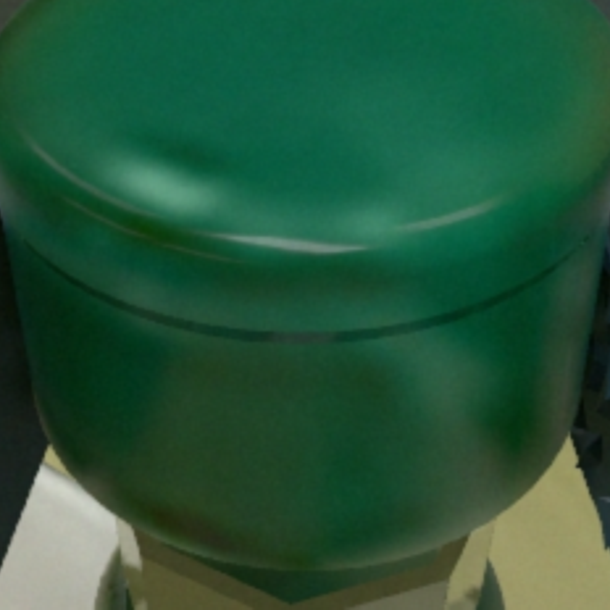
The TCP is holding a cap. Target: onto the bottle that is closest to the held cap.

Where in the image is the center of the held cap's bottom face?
(304, 355)
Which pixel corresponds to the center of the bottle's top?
(302, 441)
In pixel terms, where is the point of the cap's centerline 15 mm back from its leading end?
(303, 165)
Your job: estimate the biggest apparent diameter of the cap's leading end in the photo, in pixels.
545
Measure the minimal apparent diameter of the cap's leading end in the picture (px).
382
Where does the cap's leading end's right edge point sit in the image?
(577, 357)
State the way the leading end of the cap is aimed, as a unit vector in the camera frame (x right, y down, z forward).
[0.03, 0.78, 0.63]
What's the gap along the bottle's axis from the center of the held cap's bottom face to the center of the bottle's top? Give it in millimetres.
12.7 mm
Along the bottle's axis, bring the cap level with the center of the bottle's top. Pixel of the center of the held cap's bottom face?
(302, 471)
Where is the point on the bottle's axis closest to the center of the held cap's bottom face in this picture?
(305, 324)
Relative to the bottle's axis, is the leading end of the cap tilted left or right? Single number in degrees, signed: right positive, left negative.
1
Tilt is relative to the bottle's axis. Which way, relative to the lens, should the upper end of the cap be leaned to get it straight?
Toward the lens
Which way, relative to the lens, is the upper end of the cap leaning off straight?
Away from the lens
